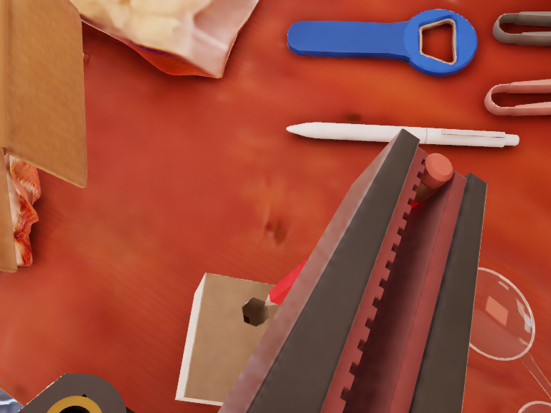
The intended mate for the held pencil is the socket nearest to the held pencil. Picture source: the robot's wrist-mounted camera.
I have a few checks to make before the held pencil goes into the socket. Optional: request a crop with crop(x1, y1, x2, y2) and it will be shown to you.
crop(200, 260, 300, 360)
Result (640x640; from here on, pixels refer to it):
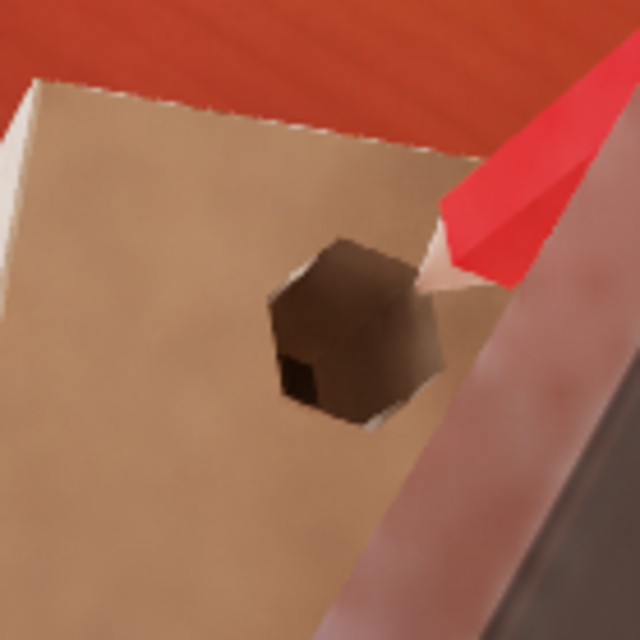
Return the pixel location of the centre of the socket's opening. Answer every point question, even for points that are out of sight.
(356,333)
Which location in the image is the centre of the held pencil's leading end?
(417,289)
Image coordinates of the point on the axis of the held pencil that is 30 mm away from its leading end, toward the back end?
(557,178)
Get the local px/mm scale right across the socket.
14.4
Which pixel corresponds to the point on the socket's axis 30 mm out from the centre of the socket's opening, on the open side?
(464,244)
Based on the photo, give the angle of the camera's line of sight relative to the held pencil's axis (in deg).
20°
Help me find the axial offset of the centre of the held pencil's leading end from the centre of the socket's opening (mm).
4.6 mm
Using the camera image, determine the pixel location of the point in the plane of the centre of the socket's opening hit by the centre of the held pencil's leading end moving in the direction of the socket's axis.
(401,302)
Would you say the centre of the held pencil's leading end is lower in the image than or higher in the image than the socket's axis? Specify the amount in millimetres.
Higher, 2.3 mm
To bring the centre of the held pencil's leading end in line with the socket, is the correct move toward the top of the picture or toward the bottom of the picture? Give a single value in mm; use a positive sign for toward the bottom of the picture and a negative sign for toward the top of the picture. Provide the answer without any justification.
2.3
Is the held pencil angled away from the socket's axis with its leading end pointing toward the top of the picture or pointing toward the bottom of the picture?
Down
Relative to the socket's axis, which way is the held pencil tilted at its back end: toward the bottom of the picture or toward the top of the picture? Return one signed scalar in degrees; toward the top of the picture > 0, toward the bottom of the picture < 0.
2
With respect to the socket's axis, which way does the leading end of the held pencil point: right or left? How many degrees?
Left, 3°
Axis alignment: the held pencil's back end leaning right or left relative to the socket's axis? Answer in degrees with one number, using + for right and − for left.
3
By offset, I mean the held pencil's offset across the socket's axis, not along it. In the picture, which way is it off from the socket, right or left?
right
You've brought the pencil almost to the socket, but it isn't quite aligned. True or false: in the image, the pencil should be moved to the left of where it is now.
True
